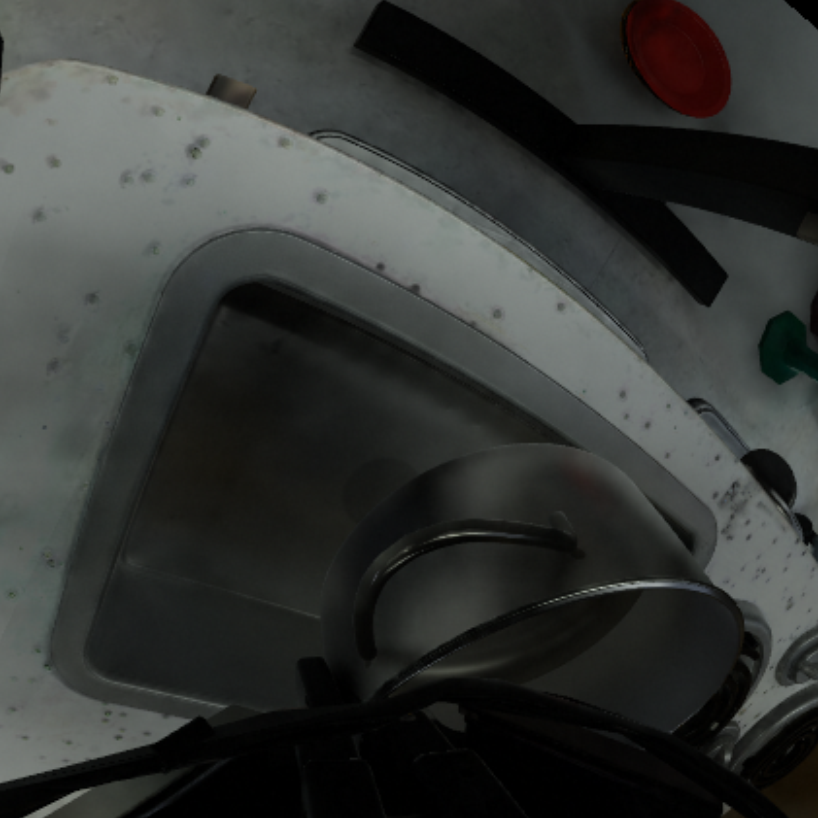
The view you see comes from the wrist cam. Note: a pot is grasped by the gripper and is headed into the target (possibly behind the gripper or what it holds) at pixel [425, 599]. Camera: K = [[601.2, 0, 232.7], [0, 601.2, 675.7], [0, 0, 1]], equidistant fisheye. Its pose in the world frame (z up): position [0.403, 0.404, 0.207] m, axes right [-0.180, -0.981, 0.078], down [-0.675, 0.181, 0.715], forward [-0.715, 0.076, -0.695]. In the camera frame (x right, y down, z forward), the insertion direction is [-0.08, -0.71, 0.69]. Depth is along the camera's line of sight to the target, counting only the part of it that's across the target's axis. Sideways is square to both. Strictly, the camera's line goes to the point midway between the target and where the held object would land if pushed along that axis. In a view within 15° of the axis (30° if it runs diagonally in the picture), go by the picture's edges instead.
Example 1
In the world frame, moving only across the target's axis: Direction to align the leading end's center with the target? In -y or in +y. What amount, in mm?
+y, 16 mm
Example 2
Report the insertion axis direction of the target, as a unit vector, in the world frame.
[0.00, 0.00, -1.00]
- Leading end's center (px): (485, 570)
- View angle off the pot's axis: 53 degrees
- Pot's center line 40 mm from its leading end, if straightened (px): (534, 651)
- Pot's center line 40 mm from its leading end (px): (525, 668)
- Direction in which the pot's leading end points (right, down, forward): [-0.08, -0.83, 0.55]
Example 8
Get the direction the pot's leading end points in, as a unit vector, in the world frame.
[0.19, -0.03, -0.98]
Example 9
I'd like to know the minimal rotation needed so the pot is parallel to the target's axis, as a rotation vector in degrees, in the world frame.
[2, 11, 0]
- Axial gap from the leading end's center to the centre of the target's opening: 17 mm
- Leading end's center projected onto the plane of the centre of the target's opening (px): (467, 542)
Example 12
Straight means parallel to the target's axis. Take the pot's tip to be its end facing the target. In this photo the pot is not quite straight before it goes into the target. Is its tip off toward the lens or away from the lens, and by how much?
Toward the lens, 9°
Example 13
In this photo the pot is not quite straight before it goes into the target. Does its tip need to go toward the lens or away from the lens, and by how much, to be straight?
Away from the lens, 9°
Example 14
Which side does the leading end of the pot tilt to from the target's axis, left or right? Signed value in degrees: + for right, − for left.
6
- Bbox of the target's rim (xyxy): [76, 263, 703, 765]
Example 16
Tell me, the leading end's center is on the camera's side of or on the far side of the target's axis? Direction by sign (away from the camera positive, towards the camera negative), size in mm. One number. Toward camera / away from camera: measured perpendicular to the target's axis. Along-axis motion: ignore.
-14
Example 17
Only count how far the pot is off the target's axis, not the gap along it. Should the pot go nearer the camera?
No
